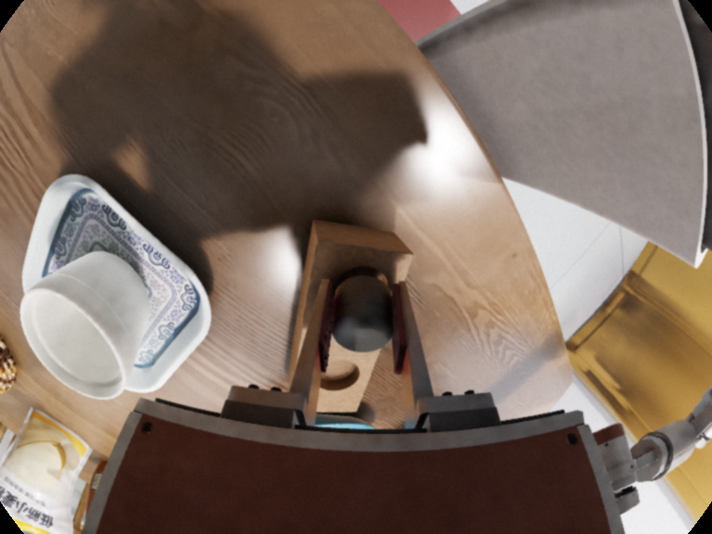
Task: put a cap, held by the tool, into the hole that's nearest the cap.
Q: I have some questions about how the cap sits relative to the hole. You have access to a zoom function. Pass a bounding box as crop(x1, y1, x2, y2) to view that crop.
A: crop(310, 230, 440, 360)
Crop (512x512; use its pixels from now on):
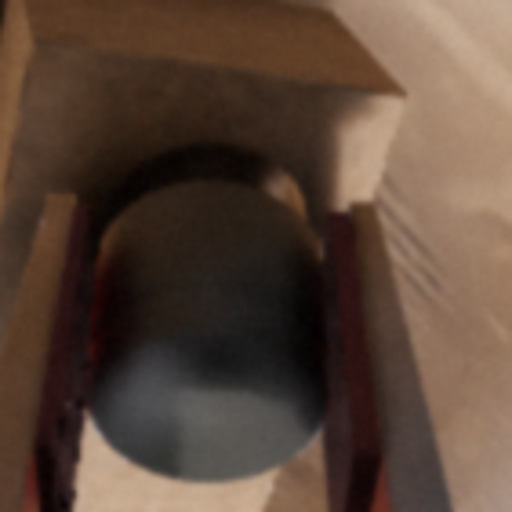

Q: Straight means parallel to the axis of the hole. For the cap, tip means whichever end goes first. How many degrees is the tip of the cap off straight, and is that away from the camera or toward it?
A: 5°, toward the camera

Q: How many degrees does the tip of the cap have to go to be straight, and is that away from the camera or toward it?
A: 5°, away from the camera

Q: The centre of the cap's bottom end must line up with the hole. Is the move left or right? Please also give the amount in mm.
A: 0.1 mm right

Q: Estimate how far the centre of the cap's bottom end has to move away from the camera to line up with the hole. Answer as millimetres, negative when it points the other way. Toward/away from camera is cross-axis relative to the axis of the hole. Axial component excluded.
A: 0.2

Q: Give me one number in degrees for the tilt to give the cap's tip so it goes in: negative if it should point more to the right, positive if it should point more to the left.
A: +16°

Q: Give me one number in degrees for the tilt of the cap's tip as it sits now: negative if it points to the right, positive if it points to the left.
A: -16°
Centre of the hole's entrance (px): [200, 242]
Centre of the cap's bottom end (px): [210, 268]
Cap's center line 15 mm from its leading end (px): [208, 346]
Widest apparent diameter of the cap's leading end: 222 px
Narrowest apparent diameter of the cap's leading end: 163 px
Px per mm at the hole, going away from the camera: 5.7
